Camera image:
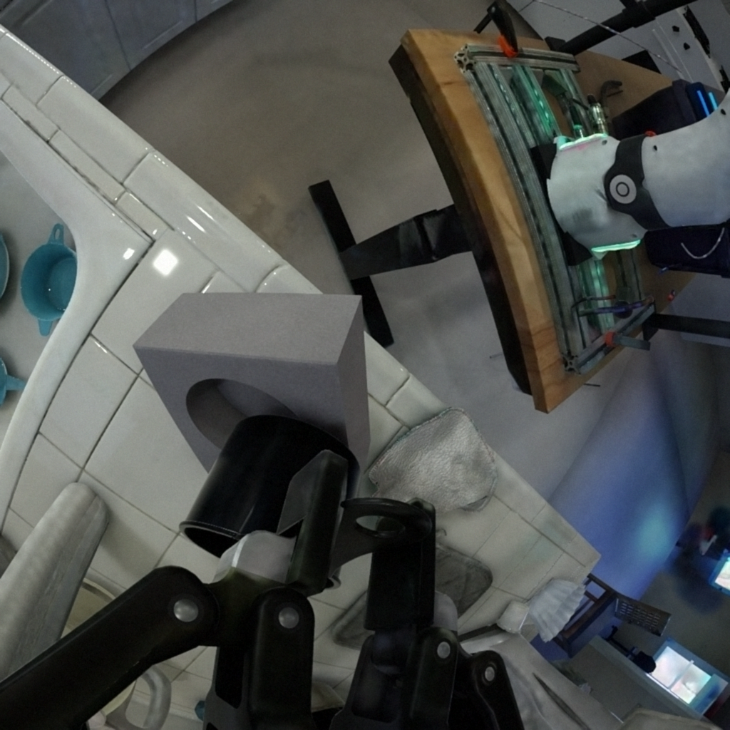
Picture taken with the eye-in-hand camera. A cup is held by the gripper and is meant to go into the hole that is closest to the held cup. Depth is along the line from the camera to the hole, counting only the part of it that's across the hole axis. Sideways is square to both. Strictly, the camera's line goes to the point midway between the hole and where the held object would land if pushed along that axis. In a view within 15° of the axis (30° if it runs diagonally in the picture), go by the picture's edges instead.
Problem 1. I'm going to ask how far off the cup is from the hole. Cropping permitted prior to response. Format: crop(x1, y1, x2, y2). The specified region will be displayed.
crop(30, 140, 460, 570)
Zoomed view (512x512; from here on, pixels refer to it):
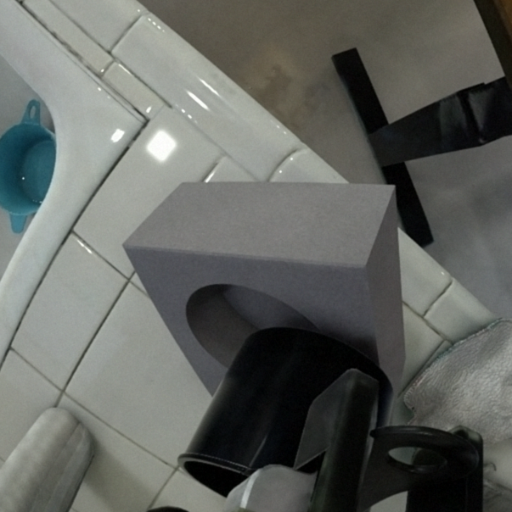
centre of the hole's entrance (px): (257, 344)
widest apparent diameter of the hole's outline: 164 px
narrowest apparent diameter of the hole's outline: 85 px
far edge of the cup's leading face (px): (300, 402)
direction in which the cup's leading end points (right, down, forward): [0.20, -0.67, 0.71]
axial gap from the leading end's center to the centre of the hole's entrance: 3.7 mm
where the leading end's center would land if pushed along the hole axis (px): (319, 368)
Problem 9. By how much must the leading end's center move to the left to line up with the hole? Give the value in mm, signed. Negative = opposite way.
29.6
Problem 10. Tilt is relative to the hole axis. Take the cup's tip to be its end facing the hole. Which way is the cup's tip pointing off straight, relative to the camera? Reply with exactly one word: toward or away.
toward
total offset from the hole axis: 29.8 mm
